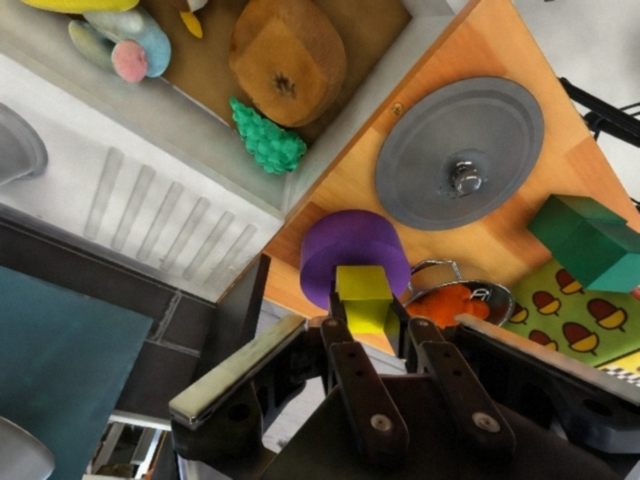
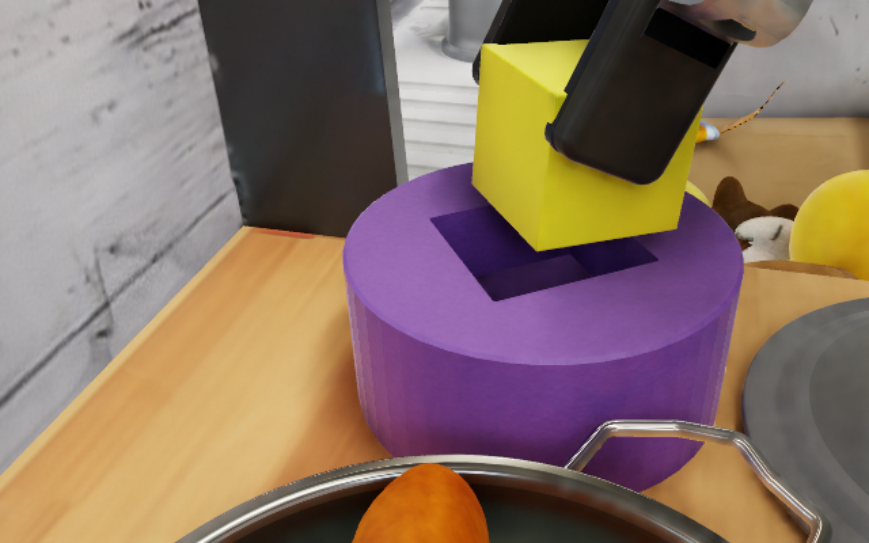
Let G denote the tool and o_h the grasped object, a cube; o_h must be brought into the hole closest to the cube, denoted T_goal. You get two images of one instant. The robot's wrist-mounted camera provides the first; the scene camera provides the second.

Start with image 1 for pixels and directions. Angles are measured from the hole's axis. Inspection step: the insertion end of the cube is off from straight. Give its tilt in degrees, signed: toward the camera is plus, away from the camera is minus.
-4°
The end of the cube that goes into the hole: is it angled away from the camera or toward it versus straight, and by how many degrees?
Away from the camera, 4°
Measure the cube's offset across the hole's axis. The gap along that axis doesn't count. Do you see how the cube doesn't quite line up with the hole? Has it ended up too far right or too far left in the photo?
It's ended up too far right.
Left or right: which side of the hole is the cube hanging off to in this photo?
right
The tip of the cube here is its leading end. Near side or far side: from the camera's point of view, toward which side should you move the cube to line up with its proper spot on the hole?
Far side
